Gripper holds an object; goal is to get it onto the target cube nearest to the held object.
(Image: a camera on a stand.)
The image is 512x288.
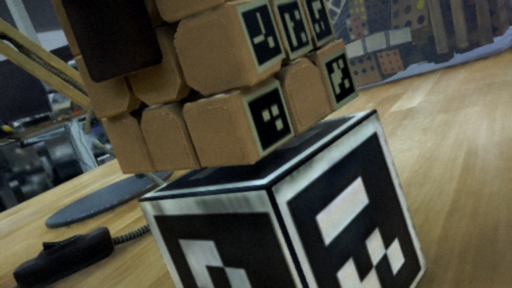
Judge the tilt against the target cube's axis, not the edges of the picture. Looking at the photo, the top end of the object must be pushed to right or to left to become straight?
left

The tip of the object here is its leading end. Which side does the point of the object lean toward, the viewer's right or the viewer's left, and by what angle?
The viewer's left, 3°

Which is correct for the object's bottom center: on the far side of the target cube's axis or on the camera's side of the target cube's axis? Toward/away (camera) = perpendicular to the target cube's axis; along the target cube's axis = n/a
far side

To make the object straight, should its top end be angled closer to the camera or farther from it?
It should be angled farther from the camera.

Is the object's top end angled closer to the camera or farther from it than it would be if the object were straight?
It's angled closer to the camera.

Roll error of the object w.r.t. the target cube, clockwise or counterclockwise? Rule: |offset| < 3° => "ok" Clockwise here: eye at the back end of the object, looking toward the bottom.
ok

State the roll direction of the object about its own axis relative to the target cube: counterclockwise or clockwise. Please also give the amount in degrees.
counterclockwise, 1°

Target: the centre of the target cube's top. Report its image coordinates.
[256, 153]

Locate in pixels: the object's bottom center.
[243, 136]

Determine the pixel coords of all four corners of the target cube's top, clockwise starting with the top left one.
[135, 199], [250, 135], [378, 107], [266, 185]

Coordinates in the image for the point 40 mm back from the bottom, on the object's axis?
[201, 10]

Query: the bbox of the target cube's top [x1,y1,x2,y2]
[135, 107, 378, 199]

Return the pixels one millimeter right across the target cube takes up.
3.2

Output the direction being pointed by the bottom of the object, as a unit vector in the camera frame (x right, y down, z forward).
[0.30, 0.93, 0.22]

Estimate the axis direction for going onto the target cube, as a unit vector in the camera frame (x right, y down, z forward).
[0.35, 0.92, 0.16]

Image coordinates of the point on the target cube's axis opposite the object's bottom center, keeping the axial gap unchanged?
[249, 135]

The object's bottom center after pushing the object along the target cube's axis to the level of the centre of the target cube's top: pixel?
[249, 153]
